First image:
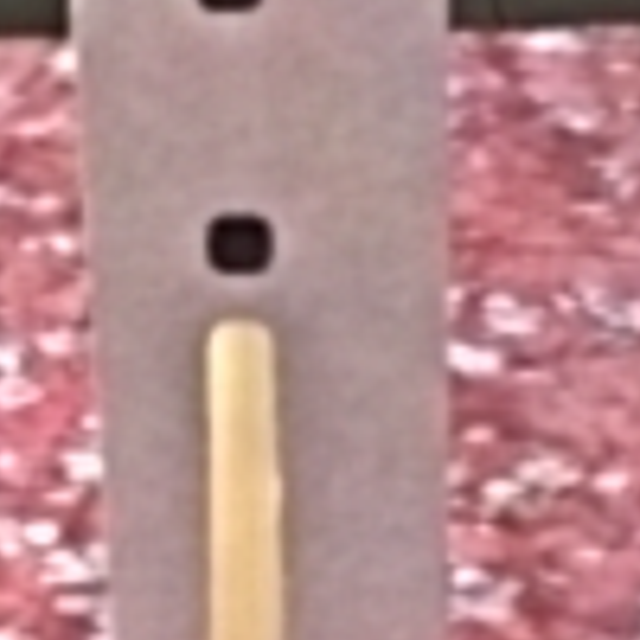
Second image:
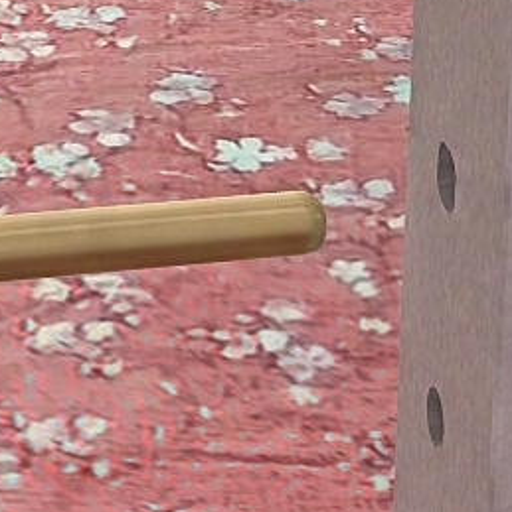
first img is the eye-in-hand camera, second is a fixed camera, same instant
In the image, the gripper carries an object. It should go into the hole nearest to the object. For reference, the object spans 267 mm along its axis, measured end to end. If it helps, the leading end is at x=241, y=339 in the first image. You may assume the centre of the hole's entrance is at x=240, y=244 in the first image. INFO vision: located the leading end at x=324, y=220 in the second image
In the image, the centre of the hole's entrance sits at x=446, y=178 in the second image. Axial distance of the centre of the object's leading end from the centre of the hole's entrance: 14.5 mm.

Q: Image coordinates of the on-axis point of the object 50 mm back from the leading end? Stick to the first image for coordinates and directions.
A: x=246, y=588

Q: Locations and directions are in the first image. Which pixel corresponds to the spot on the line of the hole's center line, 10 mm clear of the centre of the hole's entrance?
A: x=239, y=286

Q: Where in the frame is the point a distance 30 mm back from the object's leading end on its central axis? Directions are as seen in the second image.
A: x=68, y=242

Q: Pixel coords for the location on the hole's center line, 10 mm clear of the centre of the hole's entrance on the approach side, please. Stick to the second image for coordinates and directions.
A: x=363, y=184

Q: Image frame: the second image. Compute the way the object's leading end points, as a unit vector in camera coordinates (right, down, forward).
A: [0.94, -0.09, 0.33]

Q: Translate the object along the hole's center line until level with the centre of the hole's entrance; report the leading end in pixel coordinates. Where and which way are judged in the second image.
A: x=445, y=211

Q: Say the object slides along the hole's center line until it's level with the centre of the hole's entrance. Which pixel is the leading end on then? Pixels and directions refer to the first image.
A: x=242, y=278

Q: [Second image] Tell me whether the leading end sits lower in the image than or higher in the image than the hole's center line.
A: Lower

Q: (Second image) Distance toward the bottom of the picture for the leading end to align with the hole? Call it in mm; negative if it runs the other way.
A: -3.9

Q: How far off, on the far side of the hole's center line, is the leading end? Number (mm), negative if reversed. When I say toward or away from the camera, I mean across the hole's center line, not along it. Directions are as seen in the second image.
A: 1.8

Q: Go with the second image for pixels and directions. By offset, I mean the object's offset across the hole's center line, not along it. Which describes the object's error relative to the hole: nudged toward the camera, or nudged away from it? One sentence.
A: It's nudged away from the camera.

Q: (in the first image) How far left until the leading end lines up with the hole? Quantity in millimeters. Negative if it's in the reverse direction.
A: 0.3

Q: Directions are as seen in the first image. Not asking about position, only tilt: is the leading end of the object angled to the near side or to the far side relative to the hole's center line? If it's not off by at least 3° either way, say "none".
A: none

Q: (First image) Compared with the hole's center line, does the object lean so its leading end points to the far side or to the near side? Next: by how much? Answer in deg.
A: 0°
